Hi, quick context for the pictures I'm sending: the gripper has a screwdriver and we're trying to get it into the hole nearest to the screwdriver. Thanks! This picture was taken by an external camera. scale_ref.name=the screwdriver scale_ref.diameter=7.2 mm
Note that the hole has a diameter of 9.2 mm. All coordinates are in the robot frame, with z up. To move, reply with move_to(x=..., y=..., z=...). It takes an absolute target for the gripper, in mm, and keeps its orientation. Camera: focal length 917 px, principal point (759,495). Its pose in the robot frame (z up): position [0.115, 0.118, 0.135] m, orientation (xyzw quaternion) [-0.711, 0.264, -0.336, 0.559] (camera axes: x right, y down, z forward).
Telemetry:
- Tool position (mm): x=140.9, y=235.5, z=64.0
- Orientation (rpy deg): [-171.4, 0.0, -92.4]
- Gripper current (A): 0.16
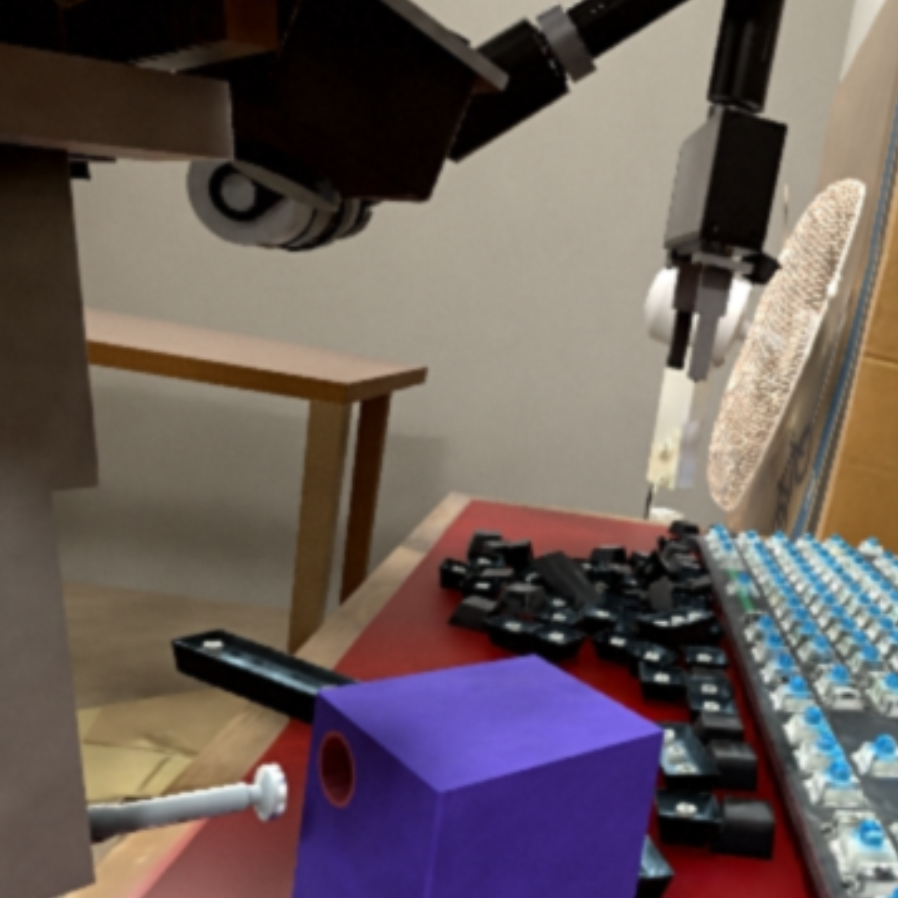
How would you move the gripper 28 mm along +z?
move_to(x=140.9, y=235.5, z=92.0)
